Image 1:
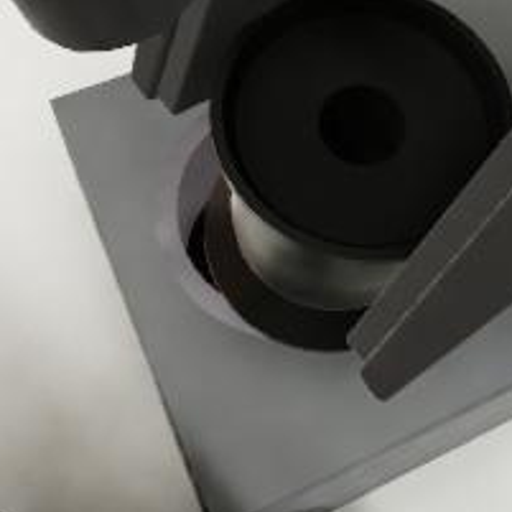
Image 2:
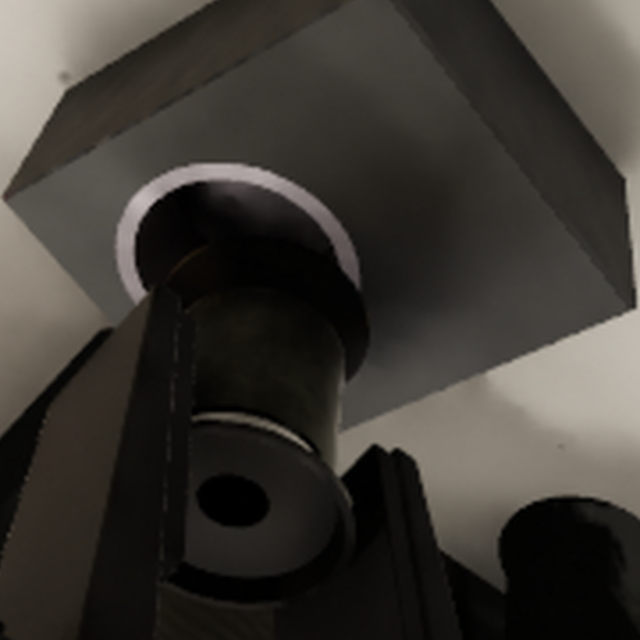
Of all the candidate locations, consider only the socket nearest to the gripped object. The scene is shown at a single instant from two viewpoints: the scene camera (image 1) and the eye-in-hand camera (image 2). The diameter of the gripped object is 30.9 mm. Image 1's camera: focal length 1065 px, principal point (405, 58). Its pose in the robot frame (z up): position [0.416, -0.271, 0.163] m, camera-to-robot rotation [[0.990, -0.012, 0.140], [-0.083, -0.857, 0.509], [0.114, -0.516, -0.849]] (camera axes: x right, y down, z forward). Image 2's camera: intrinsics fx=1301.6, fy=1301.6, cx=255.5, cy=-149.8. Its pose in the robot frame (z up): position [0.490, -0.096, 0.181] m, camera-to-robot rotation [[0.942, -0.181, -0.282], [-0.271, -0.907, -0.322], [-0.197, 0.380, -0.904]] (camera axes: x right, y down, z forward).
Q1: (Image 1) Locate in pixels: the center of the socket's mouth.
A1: (296, 201)

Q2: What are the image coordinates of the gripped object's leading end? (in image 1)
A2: (327, 230)

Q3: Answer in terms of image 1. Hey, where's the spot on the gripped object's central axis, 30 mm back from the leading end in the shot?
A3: (361, 128)

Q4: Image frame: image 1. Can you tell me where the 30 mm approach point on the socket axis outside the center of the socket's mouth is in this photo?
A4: (304, 92)

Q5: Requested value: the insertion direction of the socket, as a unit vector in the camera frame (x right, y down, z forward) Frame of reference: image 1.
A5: [-0.11, 0.52, 0.85]

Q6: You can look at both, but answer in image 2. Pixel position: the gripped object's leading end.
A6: (263, 320)

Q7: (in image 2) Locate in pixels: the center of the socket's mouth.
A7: (235, 267)

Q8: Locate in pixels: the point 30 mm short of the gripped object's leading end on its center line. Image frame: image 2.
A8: (233, 494)

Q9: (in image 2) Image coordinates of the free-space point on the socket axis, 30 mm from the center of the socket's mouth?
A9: (186, 424)

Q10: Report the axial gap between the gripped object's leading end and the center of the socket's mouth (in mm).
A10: 4.8 mm

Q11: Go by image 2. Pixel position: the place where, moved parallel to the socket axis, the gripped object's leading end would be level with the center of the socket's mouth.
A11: (269, 298)

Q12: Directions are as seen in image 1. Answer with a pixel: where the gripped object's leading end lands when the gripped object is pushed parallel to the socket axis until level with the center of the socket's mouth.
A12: (326, 244)

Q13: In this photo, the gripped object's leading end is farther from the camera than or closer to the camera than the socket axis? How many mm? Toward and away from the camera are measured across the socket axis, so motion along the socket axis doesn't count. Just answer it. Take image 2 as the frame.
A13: farther, 3.6 mm

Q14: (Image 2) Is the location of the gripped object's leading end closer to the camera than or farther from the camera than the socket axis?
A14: farther

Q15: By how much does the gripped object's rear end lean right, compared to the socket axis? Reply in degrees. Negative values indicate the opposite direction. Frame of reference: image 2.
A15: 4

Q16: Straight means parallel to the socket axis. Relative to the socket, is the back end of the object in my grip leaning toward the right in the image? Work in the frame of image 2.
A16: Yes

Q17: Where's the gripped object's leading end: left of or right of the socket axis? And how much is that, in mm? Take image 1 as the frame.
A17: right, 4.4 mm
